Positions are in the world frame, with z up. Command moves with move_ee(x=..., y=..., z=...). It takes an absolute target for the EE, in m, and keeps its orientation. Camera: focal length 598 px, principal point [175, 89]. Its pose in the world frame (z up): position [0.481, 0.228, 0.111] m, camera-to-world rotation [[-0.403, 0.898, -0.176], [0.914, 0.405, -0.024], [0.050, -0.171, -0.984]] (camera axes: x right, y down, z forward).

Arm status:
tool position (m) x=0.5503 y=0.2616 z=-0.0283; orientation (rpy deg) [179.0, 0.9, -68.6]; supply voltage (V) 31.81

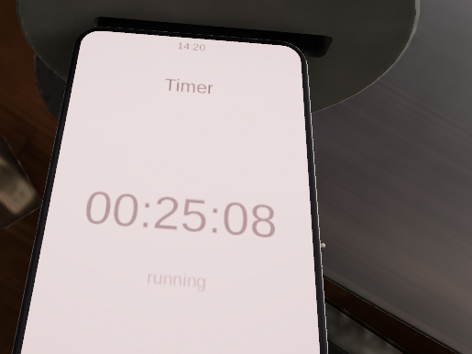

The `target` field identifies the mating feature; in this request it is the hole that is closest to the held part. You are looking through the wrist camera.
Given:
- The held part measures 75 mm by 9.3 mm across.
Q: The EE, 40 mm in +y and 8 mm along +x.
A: move_ee(x=0.5583, y=0.3016, z=-0.0283)
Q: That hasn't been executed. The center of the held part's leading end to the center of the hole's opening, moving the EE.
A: move_ee(x=0.5466, y=0.2676, z=-0.0282)
